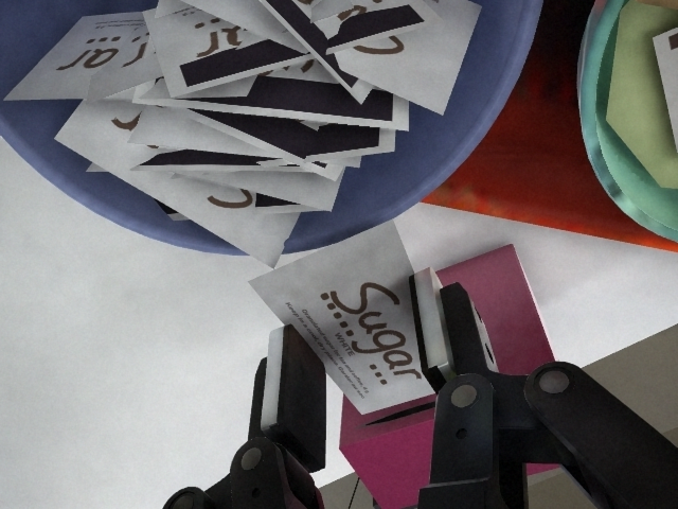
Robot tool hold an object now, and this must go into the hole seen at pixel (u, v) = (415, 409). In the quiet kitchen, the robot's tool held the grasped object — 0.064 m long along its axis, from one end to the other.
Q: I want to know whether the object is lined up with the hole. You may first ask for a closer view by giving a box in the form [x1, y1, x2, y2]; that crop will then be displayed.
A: [260, 150, 610, 500]
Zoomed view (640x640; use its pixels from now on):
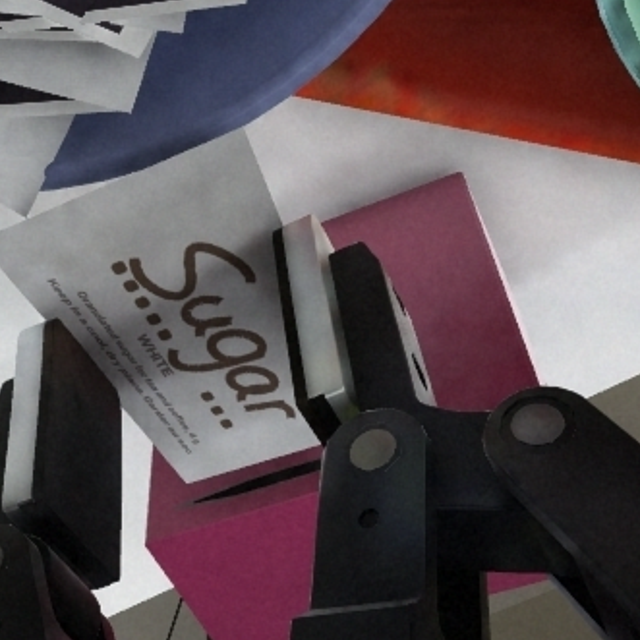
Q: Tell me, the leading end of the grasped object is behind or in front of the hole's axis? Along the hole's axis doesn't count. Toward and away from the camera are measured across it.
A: In front
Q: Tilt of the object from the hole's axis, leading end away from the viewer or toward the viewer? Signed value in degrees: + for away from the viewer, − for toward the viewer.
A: 5
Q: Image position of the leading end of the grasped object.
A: (274, 457)
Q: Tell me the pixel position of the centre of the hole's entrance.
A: (285, 474)
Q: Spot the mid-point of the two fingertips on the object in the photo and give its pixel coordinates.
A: (188, 301)
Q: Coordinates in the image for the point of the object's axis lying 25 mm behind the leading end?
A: (216, 363)
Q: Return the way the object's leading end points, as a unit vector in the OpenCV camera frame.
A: [0.44, 0.73, 0.53]
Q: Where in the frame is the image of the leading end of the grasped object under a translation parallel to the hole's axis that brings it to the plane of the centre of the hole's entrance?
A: (298, 498)
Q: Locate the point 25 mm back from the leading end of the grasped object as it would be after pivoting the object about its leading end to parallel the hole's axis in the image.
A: (213, 354)
